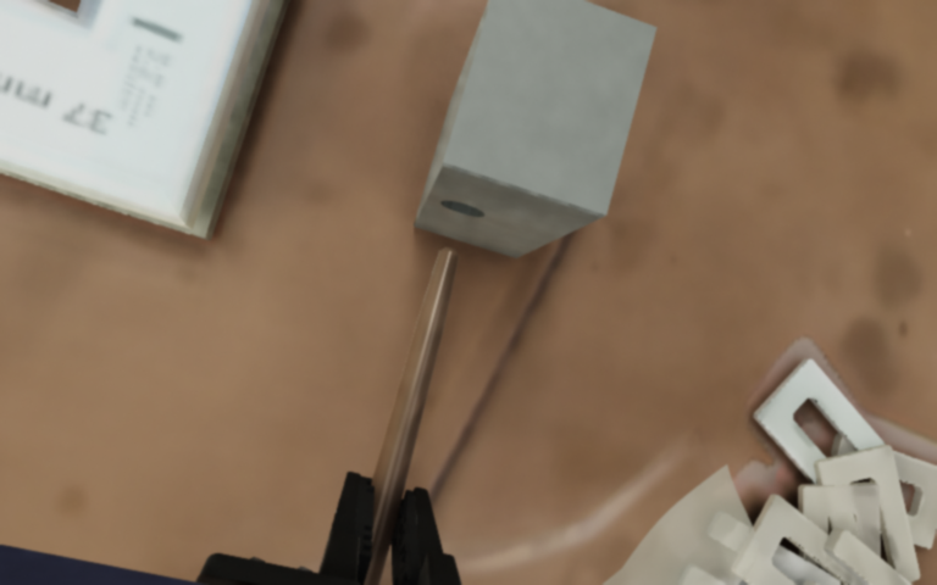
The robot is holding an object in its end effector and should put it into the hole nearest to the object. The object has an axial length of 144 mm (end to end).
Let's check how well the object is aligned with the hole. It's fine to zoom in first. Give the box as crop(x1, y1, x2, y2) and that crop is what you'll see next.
crop(380, 160, 600, 380)
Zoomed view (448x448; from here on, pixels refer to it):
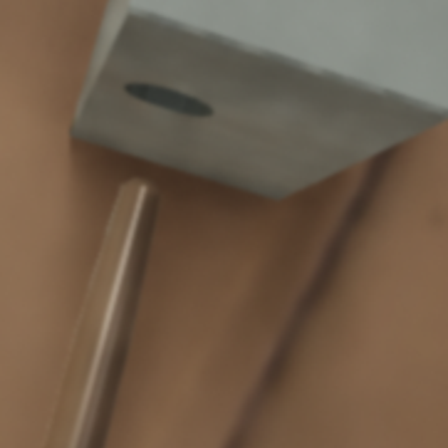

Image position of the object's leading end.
(144, 180)

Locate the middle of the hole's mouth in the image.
(170, 100)

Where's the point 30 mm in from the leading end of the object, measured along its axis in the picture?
(86, 400)

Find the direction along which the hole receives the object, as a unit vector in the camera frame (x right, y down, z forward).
[0.27, -0.96, 0.10]

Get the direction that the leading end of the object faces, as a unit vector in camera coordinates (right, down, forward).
[0.25, -0.96, 0.09]

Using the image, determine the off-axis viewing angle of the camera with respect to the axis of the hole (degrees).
78 degrees

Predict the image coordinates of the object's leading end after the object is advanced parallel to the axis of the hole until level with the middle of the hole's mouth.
(170, 92)

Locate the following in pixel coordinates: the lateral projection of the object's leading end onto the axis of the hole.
(145, 186)

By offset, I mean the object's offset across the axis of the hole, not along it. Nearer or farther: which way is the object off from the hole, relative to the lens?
Nearer

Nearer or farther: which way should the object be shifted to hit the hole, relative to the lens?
Farther
